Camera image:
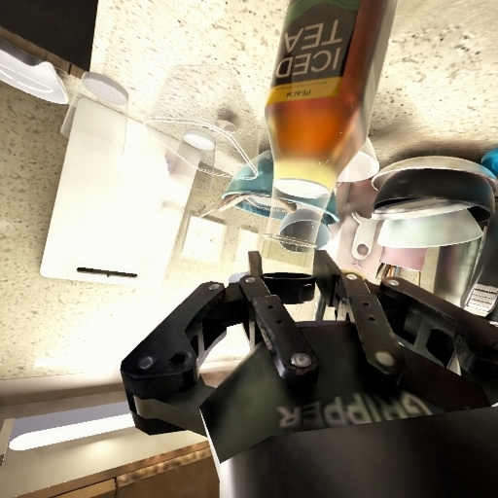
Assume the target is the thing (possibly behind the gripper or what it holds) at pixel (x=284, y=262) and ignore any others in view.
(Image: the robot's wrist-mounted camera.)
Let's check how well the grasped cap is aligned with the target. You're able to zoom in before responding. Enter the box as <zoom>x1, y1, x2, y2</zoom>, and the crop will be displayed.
<zoom>230, 220, 350, 340</zoom>
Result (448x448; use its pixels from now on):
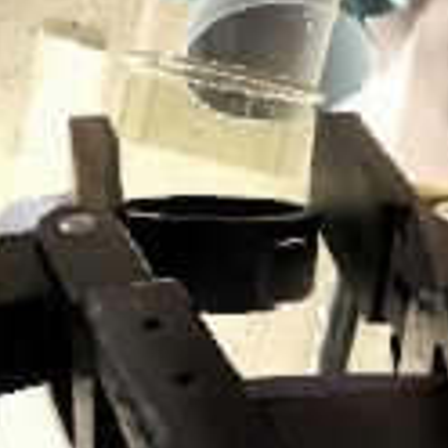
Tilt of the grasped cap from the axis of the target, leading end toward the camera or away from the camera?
toward
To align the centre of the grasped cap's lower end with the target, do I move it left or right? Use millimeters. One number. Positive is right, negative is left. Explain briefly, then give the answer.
Leading end at [210, 206], target at [202, 158]
Gap along the axis ≈ 8.1 mm
Pushed straight on, it lands at [220, 163]
Its miss has a component of 18.5 px right
Scale that way ≈ 5.48 px/mm
Offset = 18.5 / 5.48 = 3.4 mm
Answer: -3.4
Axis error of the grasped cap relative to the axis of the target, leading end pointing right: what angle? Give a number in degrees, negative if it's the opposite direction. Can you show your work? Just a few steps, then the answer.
Leading end at [210, 206]
10 mm back along its center line: [209, 260]
If it were straight, that would be at [198, 259]
The difference has a component of 11.7 px right
At about 5.54 px/mm, that's 11.7 / 5.54 = 2.1 mm
Its tail end leans asin(2.1 / 10) = 12° that way, so its leading end points left
Answer: -12
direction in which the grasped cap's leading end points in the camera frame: [0.01, -1.00, -0.01]
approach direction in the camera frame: [0.23, -0.97, 0.01]
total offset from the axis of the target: 3.9 mm
